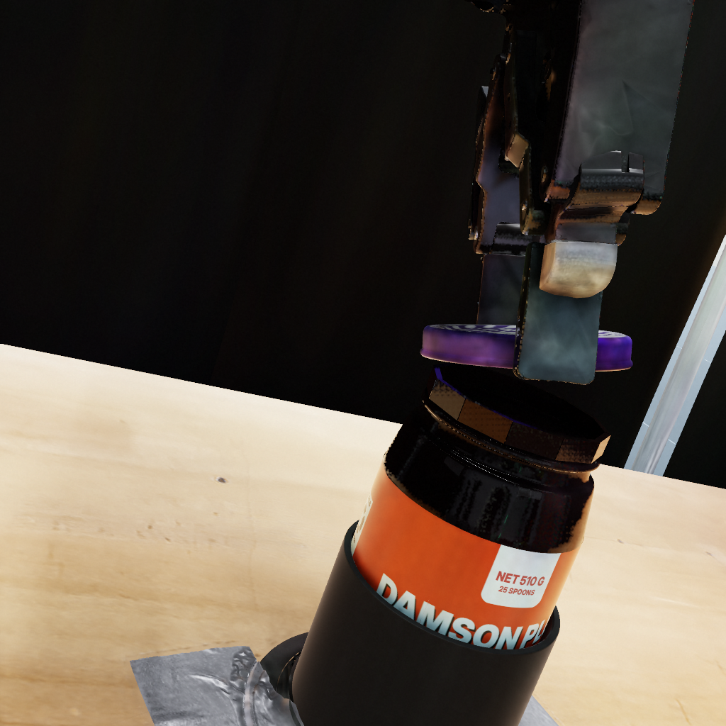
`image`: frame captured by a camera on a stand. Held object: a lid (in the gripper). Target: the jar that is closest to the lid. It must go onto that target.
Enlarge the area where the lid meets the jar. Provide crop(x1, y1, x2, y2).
crop(290, 170, 680, 560)
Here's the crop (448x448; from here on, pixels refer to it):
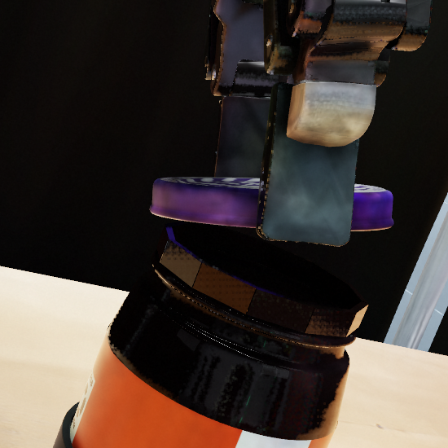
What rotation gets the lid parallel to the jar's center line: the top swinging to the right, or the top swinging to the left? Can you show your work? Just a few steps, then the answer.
Leading end at [268, 217]
10 mm back along its center line: [270, 182]
If it were straight, that would be at [281, 184]
The difference has a component of 11.1 px to the left
At about 3.61 px/mm, that's 11.1 / 3.61 = 3.1 mm
Its top leans asin(3.1 / 10) = 18° that way, so its leading end points to the right
Answer: right
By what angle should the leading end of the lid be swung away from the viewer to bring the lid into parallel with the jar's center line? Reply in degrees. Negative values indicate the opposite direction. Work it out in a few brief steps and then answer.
Leading end at [268, 217]
10 mm back along its center line: [270, 182]
If it were straight, that would be at [281, 184]
The difference has a component of 0.4 px away from the viewer
At about 0.49 px/mm, that's 0.4 / 0.49 = 0.8 mm
Its top leans asin(0.8 / 10) = 5° that way, so its leading end points toward the viewer
Answer: +5
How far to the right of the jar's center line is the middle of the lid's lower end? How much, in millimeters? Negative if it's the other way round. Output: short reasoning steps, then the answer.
Leading end at [268, 217], jar at [264, 262]
Gap along the axis ≈ 12.2 mm
Pushed straight on, it lands at [252, 256]
Its miss has a component of 13.6 px to the left
Scale that way ≈ 3.57 px/mm
Offset = 13.6 / 3.57 = 3.8 mm
Answer: -3.8
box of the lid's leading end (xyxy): [149, 206, 393, 231]
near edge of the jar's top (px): [255, 288]
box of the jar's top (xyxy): [165, 220, 367, 311]
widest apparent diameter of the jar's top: 216 px
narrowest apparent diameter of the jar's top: 48 px
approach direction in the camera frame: [-0.31, 0.92, 0.25]
